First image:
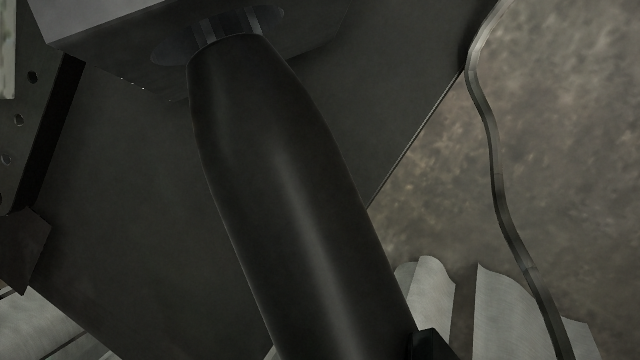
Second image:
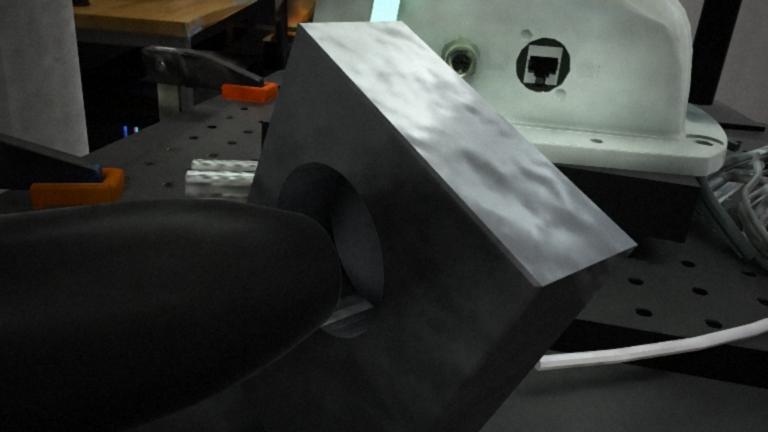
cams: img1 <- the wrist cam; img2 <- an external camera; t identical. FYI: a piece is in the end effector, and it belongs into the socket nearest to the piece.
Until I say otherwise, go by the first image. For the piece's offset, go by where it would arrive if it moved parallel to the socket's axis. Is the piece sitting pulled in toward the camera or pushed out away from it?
Pushed out away from the camera, 4.9 mm.
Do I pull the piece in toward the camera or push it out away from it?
Pull it in toward the camera, 4.9 mm.
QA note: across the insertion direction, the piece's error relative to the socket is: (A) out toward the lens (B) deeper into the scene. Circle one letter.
B
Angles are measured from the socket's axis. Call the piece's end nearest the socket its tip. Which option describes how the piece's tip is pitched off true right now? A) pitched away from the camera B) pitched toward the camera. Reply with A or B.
A
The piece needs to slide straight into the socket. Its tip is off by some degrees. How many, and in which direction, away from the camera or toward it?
7 degrees, away from the camera.
